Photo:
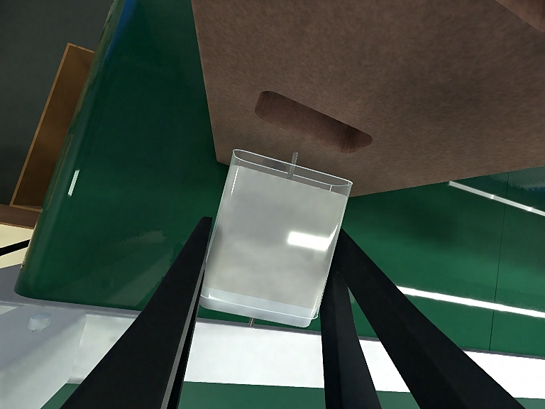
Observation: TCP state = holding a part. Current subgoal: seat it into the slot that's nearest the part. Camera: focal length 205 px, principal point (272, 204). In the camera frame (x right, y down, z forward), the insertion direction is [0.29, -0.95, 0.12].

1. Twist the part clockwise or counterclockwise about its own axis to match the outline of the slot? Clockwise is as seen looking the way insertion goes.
Clockwise
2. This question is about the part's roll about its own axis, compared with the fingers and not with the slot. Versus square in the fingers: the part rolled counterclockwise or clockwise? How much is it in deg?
Counterclockwise, 8°
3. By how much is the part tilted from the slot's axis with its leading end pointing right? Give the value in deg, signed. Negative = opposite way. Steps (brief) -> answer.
Leading end at (296, 152)
50 mm back along its center line: (260, 288)
If it were straight, that would be at (253, 293)
The difference has a component of 5.0 px right
At about 2.93 px/mm, that's 5.0 / 2.93 = 1.7 mm
Its back end leans asin(1.7 / 50) = 2° that way, so its leading end points left
Answer: -2
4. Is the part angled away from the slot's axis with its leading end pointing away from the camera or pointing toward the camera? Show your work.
If it were straight, the part would be seen about 68° from end-on
It's seen about 75° from end-on
Its back end leans 75 - 68 = 7° away from the camera, so its leading end points toward the camera
Answer: Toward
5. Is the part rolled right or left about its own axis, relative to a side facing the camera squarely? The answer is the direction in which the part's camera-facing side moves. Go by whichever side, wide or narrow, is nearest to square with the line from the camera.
Right
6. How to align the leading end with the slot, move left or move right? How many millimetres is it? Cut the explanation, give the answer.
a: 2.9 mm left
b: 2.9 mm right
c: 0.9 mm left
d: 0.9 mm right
b
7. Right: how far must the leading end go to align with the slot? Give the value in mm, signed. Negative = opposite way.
+2.9
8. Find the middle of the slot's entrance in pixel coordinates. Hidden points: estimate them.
(312, 126)
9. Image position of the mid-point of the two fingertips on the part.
(271, 230)
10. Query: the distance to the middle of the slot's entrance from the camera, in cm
8.1 cm
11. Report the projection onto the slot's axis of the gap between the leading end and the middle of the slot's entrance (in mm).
10.8 mm
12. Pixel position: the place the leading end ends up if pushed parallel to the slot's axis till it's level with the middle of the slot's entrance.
(304, 125)
